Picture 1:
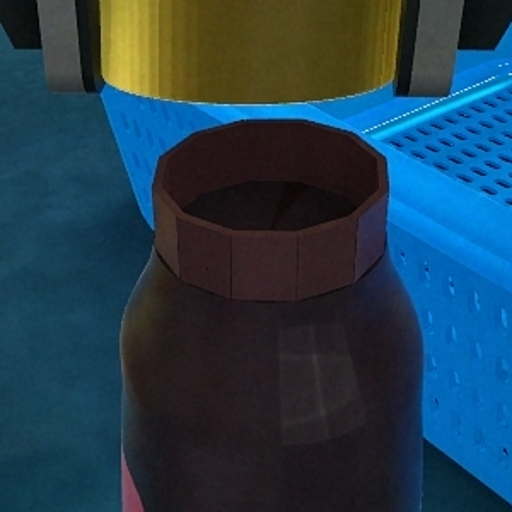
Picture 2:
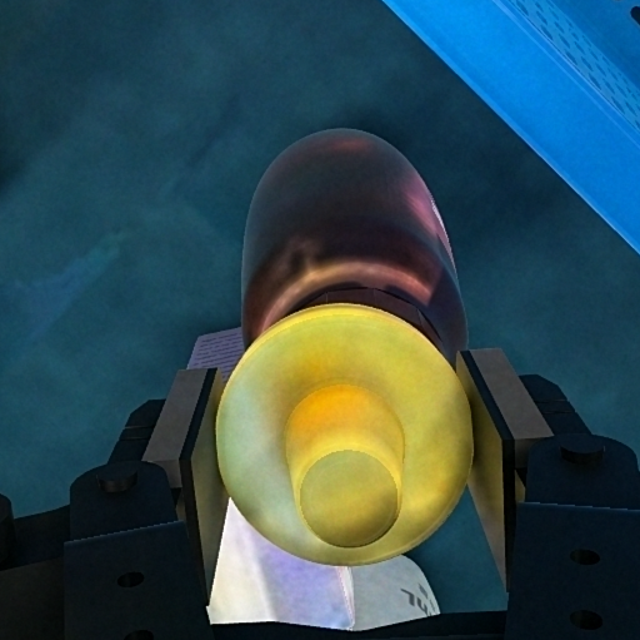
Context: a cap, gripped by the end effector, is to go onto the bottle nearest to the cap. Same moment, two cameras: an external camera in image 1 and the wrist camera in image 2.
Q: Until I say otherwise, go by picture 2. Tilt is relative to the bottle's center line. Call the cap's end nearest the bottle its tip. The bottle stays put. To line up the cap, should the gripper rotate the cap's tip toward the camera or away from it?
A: Rotate the tip 14° toward the camera.
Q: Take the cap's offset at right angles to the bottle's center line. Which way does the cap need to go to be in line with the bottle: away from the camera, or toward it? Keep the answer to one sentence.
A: It needs to go away from the camera.
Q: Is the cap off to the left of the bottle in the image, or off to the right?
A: It's off to the left.
